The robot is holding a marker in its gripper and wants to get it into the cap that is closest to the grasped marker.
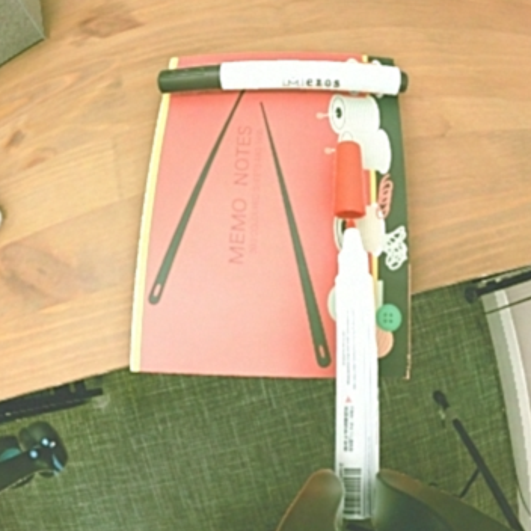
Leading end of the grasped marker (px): (350,221)
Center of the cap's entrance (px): (349,214)
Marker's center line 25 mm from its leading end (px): (353,270)
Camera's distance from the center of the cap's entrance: 18.0 cm
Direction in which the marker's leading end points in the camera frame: [0.03, -0.96, 0.29]
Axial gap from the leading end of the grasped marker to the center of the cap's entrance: 2.7 mm
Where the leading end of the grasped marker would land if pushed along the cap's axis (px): (350,215)
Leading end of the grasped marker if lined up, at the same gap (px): (349,220)

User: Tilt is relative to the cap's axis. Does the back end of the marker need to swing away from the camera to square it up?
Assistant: Yes

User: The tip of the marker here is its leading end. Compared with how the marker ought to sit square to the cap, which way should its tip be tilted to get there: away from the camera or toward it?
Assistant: Toward it

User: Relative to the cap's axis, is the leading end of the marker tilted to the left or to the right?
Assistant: Left

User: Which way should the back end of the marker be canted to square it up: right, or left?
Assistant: It should be canted left.
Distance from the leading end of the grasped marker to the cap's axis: 1.9 mm
